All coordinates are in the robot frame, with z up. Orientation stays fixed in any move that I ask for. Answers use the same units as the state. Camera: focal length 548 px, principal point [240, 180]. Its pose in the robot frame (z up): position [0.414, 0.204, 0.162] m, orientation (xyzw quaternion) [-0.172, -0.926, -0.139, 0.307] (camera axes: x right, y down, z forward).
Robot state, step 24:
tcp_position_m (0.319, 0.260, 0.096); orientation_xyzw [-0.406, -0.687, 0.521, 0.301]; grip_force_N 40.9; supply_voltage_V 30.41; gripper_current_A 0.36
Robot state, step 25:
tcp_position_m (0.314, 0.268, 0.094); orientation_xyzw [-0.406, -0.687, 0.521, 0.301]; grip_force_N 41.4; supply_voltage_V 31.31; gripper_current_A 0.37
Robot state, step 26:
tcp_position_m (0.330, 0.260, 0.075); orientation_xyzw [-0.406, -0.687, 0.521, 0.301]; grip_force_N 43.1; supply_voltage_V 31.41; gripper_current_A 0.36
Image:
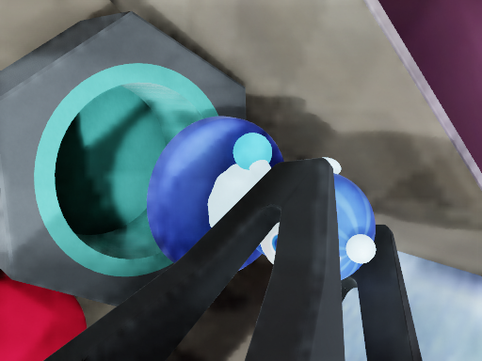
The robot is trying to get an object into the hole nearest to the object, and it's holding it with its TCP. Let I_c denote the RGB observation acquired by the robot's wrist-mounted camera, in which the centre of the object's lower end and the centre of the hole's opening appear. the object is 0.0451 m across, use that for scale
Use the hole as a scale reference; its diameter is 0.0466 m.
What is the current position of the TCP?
(0.330, 0.260, 0.075)

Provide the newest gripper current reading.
0.36 A
